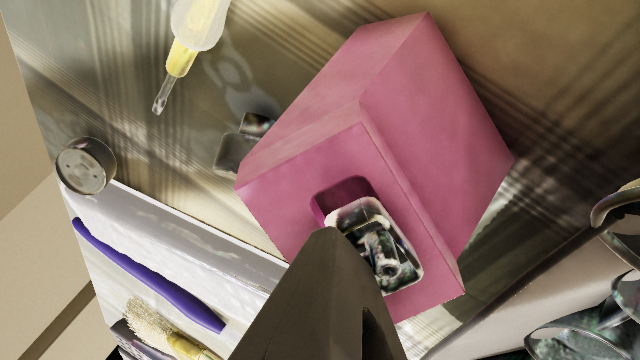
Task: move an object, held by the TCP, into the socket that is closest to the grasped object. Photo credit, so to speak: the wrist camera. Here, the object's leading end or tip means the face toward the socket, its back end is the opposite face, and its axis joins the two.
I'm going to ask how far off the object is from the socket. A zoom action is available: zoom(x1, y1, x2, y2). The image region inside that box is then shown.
zoom(270, 90, 470, 290)
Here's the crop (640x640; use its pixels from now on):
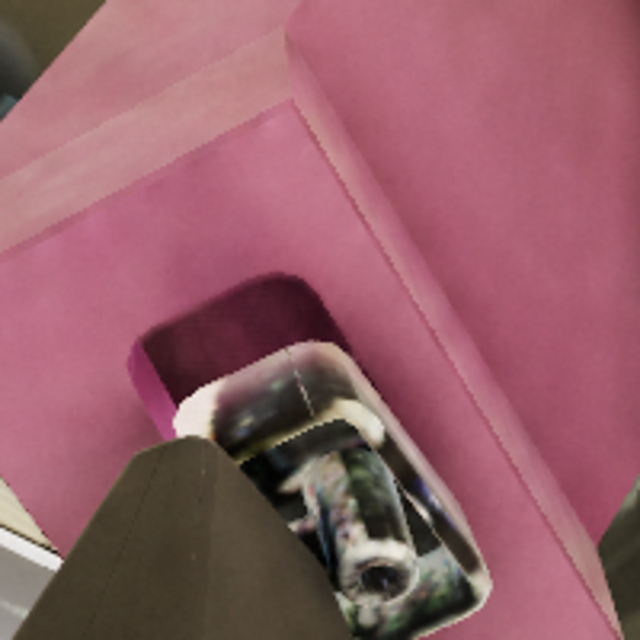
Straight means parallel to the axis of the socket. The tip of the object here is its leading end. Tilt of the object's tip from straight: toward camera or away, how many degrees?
Toward, 10°
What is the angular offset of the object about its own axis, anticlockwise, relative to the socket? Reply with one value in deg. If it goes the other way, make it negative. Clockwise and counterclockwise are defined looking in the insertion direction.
1
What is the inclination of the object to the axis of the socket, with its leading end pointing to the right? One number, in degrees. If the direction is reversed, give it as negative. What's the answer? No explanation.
-5
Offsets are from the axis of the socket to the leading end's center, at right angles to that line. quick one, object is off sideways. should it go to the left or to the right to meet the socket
to the left
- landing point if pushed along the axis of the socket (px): (316, 425)
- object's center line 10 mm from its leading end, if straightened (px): (330, 562)
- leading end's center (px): (320, 462)
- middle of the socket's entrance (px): (280, 433)
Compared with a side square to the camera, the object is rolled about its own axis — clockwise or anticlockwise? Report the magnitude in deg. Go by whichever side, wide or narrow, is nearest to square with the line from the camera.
anticlockwise, 18 deg
